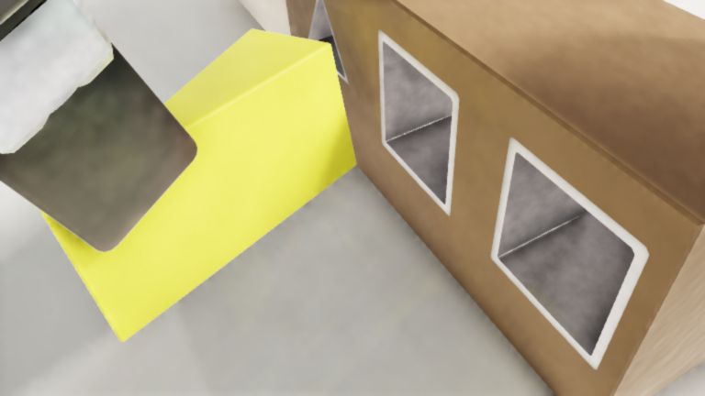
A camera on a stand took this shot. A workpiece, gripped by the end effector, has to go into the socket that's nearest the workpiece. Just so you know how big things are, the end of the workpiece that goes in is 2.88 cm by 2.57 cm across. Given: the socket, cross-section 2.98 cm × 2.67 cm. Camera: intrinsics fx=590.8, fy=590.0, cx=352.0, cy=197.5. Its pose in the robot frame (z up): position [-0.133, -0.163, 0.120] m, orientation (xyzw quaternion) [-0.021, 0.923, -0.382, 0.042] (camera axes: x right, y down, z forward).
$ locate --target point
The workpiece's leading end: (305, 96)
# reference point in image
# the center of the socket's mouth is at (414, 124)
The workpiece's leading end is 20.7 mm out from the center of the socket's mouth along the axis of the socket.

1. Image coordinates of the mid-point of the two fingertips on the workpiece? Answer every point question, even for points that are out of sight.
(121, 177)
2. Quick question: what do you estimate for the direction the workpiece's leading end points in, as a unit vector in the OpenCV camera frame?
[0.67, -0.52, 0.52]
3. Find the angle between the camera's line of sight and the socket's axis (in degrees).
64°
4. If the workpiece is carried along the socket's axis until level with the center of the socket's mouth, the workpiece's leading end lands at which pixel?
(386, 67)
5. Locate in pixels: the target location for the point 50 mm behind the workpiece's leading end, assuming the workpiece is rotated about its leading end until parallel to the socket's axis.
(72, 180)
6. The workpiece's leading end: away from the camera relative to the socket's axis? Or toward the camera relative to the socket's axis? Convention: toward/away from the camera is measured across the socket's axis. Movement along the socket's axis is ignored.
away
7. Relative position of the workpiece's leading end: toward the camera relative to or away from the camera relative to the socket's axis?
away
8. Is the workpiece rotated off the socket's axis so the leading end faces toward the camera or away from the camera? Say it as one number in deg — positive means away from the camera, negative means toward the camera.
16
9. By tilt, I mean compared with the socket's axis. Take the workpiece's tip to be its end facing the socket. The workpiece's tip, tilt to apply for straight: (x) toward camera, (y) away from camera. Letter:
x
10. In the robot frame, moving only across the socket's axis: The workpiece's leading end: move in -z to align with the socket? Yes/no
yes
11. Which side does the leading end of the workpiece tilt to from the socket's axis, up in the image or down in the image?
up
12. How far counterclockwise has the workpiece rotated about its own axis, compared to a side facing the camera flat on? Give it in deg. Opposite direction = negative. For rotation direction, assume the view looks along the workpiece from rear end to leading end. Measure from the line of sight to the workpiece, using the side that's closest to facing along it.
-29
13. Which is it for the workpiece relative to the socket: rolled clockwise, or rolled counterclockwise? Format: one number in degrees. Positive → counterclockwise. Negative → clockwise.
12
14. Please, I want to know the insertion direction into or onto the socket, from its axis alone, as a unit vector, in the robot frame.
[-0.84, -0.54, 0.00]
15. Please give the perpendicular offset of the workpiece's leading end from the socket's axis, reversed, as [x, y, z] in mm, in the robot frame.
[-6.6, 10.2, -8.6]
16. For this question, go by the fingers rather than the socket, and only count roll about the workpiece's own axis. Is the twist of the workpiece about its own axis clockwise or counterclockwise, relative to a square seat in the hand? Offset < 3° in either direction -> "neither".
counterclockwise
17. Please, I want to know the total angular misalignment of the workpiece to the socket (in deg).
19°
